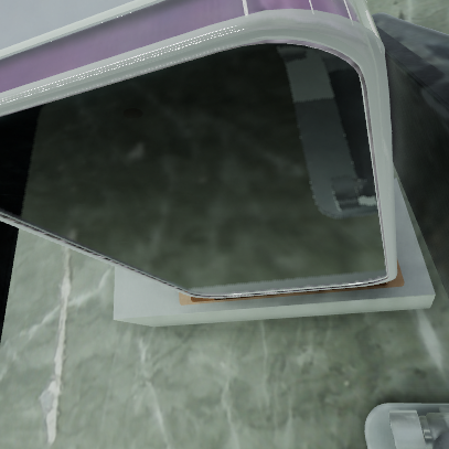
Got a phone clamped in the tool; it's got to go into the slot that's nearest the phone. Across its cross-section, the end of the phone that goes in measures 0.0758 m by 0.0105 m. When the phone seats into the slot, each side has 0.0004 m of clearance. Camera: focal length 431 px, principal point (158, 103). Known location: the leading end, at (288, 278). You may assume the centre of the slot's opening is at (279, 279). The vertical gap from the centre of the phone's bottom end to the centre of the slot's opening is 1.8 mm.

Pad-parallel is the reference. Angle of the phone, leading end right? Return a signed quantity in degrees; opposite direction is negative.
0

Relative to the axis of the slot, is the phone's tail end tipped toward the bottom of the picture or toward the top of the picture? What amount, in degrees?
up, 1 degree

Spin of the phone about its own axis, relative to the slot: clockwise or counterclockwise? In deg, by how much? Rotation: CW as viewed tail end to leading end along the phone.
0 degrees

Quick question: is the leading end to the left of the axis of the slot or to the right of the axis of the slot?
right

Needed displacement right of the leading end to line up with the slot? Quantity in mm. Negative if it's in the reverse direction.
-3.8

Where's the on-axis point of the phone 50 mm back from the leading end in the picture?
(255, 249)

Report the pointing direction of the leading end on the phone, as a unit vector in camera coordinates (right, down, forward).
[0.43, 0.49, 0.76]

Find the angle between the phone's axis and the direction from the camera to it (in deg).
14 degrees

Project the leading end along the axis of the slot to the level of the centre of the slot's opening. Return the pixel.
(288, 279)

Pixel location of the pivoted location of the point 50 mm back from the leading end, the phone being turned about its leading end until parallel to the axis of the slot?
(253, 252)

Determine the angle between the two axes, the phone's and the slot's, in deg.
1 degree
